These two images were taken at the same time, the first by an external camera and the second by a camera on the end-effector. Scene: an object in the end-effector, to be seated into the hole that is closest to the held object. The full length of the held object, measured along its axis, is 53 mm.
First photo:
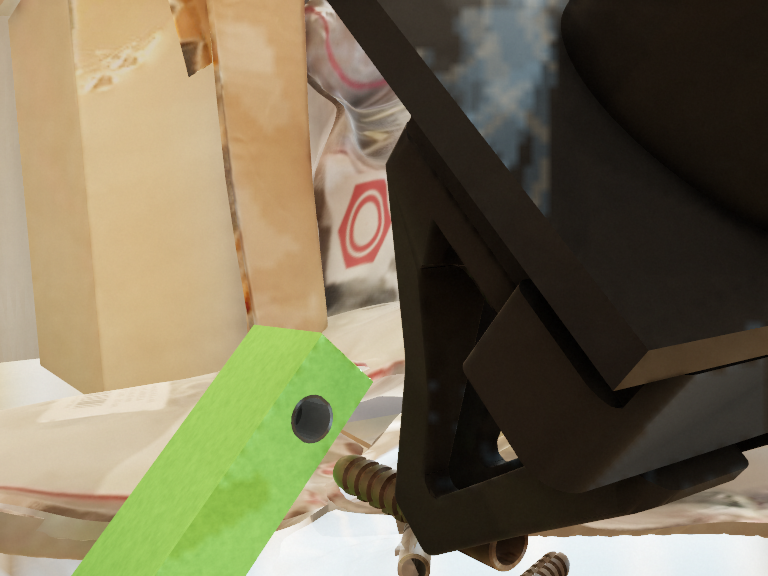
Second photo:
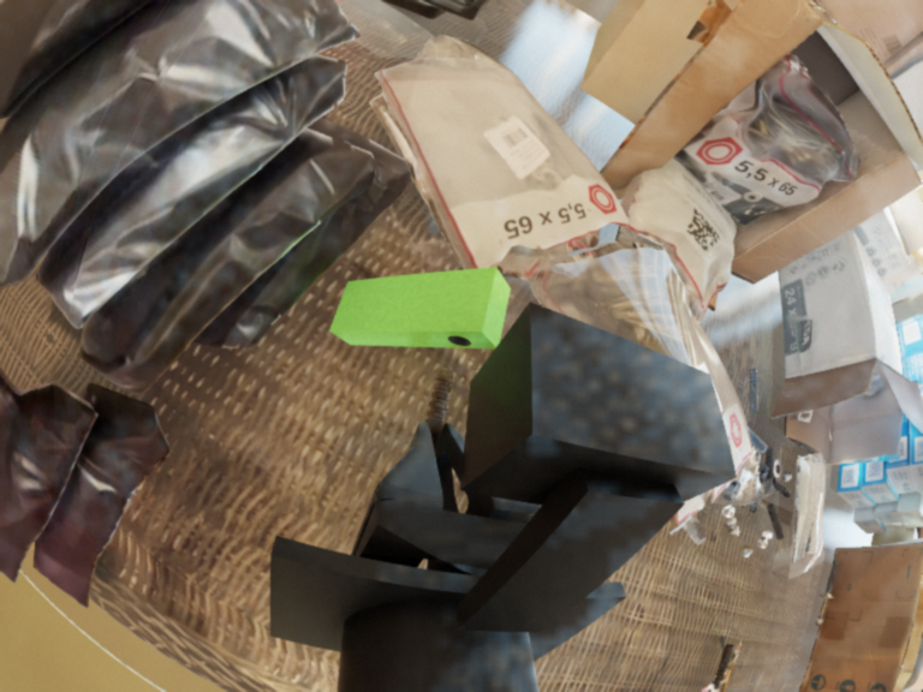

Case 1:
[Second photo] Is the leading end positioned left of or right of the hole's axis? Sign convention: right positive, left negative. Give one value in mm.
-2.5
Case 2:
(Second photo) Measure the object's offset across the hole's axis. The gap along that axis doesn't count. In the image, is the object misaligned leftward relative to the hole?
Yes
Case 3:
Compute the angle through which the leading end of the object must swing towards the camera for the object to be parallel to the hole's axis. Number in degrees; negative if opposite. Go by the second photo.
-5
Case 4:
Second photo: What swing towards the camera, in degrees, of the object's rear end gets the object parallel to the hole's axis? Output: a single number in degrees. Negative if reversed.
5
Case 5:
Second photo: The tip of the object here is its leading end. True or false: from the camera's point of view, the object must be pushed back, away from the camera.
False
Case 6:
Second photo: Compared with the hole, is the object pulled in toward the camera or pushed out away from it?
Pushed out
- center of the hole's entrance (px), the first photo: (312, 419)
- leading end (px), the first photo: (345, 470)
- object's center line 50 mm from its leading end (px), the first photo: (499, 540)
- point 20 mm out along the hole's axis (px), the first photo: (359, 431)
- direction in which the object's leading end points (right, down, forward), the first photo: [-0.60, -0.11, 0.79]
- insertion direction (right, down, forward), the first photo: [-0.58, -0.03, 0.82]
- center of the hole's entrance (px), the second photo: (459, 341)
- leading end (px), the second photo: (446, 371)
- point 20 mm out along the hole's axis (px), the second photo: (449, 379)
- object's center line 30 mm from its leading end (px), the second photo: (432, 429)
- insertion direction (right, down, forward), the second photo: [0.22, -0.91, 0.35]
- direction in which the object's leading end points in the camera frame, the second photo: [0.23, -0.94, 0.26]
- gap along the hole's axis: 13.6 mm
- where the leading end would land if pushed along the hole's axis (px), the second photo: (453, 346)
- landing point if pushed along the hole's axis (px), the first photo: (313, 460)
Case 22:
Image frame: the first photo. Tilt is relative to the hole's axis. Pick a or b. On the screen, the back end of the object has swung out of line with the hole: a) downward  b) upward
a
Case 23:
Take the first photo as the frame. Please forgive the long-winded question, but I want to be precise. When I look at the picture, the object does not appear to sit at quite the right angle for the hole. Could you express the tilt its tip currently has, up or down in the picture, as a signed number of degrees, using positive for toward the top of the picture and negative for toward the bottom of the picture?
+4°
